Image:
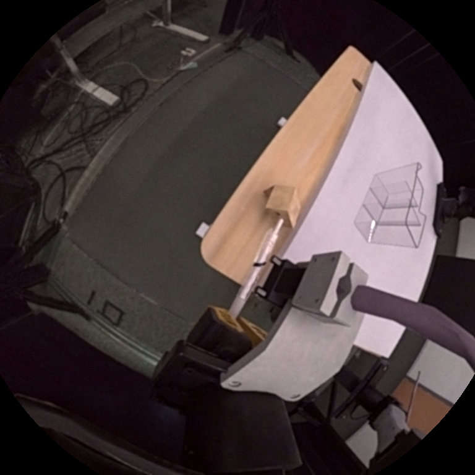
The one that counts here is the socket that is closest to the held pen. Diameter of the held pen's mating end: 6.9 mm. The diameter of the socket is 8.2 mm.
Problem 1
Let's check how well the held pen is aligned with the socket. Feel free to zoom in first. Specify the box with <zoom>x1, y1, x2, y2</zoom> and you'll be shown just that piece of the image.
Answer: <zoom>220, 180, 320, 280</zoom>
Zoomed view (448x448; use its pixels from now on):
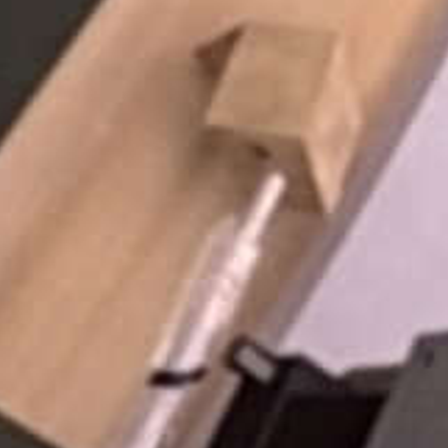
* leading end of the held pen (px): (278, 172)
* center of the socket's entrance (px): (254, 149)
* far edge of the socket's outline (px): (251, 157)
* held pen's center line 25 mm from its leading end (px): (237, 257)
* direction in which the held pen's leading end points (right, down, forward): [0.47, -0.84, 0.25]
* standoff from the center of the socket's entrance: 2.8 mm
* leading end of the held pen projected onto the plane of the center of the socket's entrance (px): (282, 162)
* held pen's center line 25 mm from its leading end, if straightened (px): (245, 260)
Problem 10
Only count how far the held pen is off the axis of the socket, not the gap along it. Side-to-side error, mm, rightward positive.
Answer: 7.6 mm
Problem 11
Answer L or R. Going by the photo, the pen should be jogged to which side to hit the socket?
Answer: L
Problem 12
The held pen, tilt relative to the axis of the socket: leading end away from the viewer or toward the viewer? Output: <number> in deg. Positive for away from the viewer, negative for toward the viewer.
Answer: -0.7
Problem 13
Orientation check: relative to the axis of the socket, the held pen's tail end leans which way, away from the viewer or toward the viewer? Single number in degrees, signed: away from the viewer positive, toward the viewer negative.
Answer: 0.7
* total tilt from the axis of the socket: 4.8°
